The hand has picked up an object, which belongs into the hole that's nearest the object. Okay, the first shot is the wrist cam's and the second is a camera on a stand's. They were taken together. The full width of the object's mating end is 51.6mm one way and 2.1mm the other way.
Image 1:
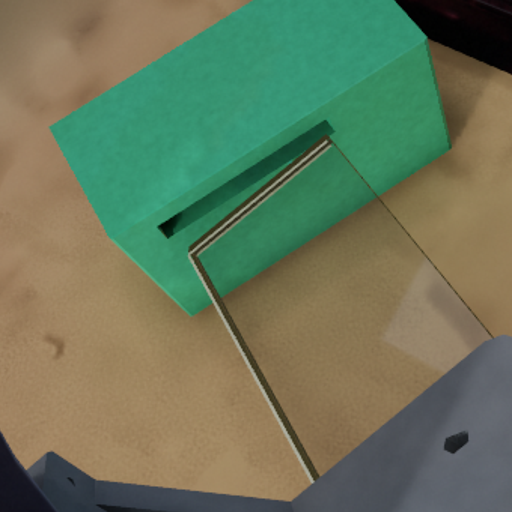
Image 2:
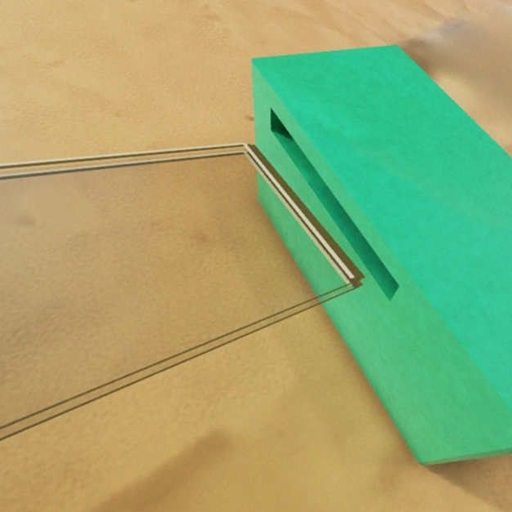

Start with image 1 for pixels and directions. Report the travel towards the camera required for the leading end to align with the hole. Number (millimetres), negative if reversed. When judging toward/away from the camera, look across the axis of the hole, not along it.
0.2
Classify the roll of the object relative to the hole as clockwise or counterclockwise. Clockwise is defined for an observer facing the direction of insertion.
counterclockwise
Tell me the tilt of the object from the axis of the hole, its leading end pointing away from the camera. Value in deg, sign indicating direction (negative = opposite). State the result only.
7.9
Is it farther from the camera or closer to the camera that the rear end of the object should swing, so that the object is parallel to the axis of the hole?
farther
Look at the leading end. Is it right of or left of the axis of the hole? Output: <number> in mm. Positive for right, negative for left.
-0.1
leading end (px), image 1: x=256, y=192
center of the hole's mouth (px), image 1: x=247, y=178
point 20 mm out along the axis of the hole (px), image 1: x=280, y=227
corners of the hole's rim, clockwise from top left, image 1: x=156, y=226, x=329, y=117, x=335, y=131, x=167, y=238
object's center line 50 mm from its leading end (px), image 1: x=337, y=313
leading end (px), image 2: x=302, y=203
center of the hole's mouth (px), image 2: x=325, y=195
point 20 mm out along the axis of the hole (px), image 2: x=239, y=223
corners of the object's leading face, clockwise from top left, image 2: x=253, y=143, x=370, y=275, x=368, y=283, x=253, y=151
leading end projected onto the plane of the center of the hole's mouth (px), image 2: x=324, y=196
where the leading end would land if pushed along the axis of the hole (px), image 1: x=247, y=178
